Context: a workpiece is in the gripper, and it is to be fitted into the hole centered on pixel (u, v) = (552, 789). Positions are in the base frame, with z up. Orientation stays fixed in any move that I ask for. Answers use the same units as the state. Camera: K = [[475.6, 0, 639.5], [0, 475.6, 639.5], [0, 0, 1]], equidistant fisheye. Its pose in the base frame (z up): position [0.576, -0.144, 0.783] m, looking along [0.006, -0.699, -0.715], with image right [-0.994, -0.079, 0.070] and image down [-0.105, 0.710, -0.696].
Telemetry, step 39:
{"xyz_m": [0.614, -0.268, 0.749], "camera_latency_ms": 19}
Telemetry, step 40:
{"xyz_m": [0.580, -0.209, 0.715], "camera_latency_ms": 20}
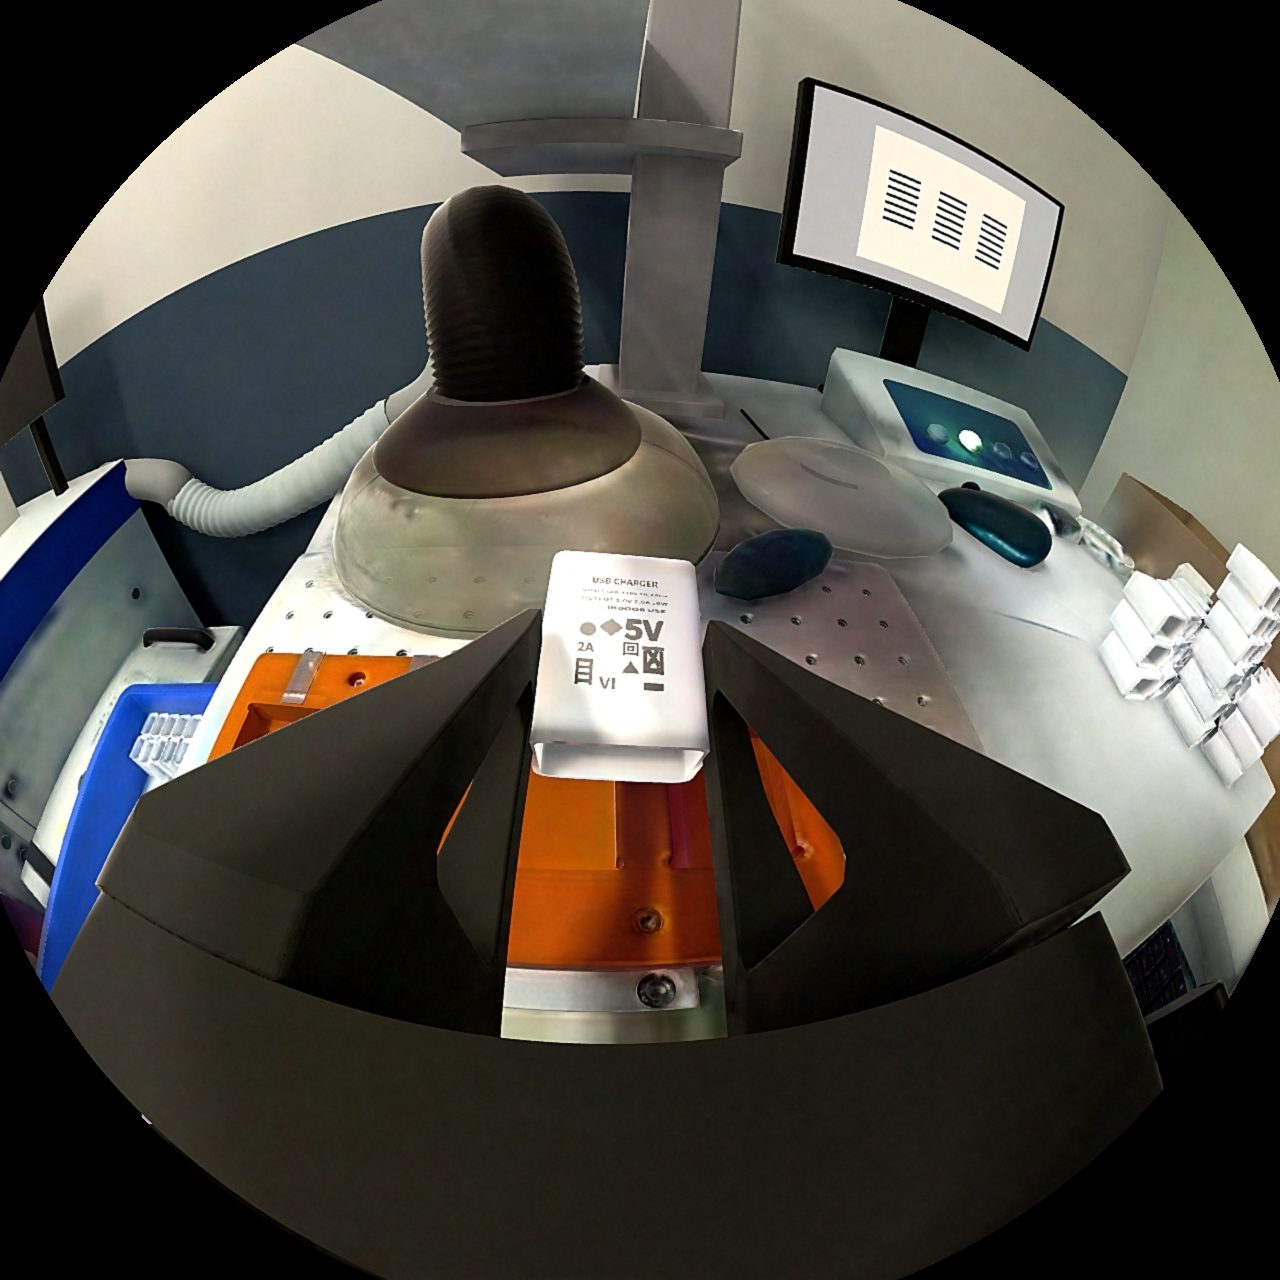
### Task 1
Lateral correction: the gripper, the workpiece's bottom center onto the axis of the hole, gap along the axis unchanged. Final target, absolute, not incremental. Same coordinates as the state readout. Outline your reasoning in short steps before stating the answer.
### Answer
Now at [0.580, -0.209, 0.715]
Move by [0.015, 0.013, 0.000]
x: 0.580 + 0.015 = 0.595
y: -0.209 + 0.013 = -0.196
z: 0.715 + 0.000 = 0.715
So: [0.595, -0.196, 0.715]

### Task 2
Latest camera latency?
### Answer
20 ms
